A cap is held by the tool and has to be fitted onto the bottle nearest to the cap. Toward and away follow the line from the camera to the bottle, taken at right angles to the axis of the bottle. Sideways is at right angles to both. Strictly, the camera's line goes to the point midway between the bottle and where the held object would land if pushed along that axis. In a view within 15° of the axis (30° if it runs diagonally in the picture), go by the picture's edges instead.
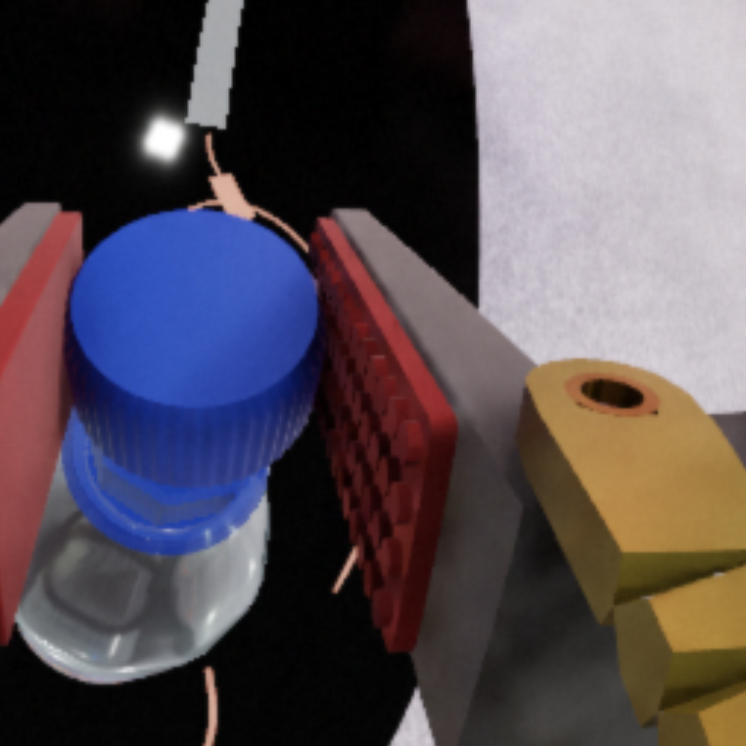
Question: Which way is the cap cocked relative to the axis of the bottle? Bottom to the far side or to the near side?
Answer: near side

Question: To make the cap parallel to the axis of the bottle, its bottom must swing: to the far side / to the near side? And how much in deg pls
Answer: 7° to the far side

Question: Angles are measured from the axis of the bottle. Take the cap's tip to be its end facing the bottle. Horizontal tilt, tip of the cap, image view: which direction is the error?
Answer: Right

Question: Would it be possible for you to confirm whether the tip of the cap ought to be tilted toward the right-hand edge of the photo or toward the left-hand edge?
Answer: It ought to be tilted toward the left-hand edge.

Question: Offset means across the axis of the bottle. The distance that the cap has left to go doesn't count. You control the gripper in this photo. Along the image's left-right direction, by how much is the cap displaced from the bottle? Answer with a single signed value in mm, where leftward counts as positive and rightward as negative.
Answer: +1 mm

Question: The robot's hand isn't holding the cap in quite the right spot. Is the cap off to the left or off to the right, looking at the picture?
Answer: It's off to the left.

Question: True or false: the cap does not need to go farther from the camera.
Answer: True

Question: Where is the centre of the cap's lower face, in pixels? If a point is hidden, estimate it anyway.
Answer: x=193, y=377

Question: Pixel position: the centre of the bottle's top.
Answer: x=182, y=416

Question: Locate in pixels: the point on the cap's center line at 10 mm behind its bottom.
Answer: x=194, y=331

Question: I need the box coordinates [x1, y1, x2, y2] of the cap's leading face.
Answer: [71, 282, 314, 487]

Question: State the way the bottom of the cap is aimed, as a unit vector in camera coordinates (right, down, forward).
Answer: [-0.01, 0.65, 0.76]

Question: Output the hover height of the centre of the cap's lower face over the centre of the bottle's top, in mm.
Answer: 10

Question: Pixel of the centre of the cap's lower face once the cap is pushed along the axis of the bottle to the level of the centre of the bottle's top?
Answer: x=181, y=404

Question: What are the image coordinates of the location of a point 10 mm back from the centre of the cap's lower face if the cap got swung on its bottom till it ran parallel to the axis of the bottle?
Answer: x=206, y=345

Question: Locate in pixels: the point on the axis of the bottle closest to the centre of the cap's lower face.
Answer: x=194, y=390
